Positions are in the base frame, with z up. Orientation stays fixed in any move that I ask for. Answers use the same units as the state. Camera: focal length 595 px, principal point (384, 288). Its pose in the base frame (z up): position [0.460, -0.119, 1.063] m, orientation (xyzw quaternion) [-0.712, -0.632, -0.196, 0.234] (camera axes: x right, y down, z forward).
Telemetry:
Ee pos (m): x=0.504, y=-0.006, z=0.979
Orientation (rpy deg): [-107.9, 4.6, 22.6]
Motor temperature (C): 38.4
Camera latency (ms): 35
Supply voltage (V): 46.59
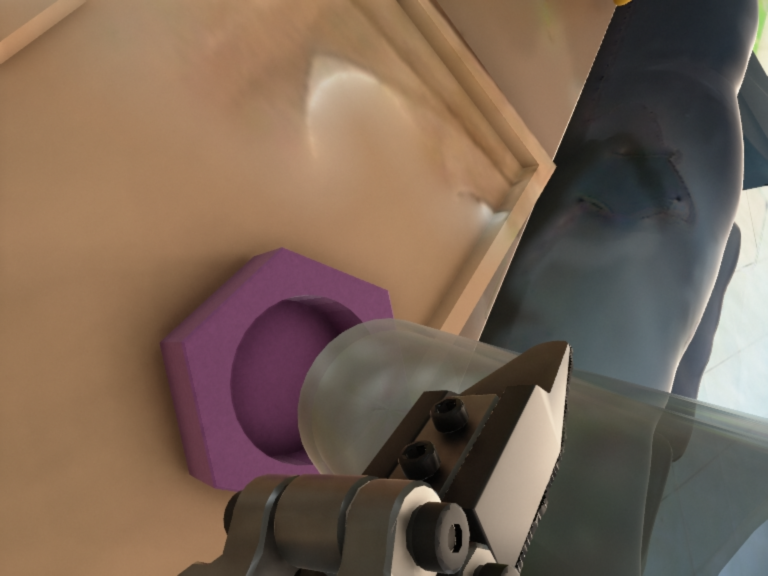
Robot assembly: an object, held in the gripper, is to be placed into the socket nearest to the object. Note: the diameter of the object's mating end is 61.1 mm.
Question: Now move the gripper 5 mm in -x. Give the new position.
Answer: x=0.499, y=-0.006, z=0.979
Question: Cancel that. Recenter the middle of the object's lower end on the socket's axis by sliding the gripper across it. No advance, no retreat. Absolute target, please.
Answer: x=0.495, y=-0.012, z=0.979
